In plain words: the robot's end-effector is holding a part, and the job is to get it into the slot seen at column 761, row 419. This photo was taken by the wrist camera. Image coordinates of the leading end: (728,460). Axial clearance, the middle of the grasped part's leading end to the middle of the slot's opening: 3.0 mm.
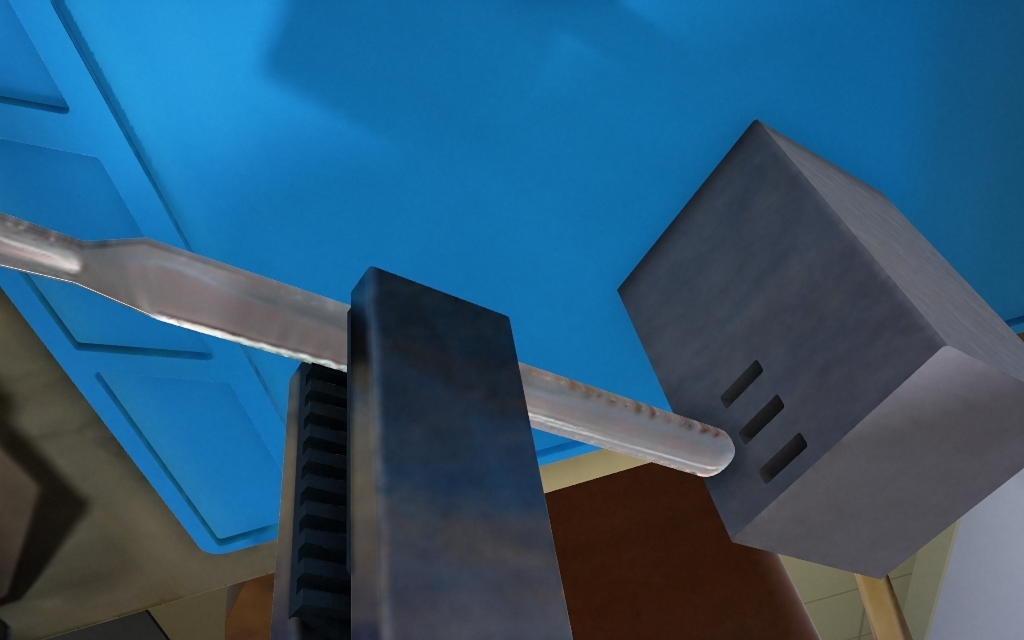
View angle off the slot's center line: 44.8 degrees
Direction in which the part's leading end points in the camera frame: [0.82, 0.30, 0.48]
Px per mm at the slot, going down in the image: 5.3
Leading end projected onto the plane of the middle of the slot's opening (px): (739,463)

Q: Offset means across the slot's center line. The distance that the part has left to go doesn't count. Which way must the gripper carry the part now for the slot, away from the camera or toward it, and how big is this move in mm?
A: Toward the camera, 2.0 mm.

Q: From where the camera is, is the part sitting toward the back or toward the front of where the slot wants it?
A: back

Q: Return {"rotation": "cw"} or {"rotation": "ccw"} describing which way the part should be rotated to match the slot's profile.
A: {"rotation": "cw"}

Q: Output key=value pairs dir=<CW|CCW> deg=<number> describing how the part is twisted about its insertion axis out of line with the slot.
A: dir=CCW deg=12.3

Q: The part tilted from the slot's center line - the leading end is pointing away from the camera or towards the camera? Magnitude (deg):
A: 0.7 degrees away

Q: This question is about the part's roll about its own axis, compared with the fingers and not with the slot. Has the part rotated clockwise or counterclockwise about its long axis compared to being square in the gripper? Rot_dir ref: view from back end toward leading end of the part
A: Counterclockwise
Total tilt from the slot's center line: 0.7 degrees
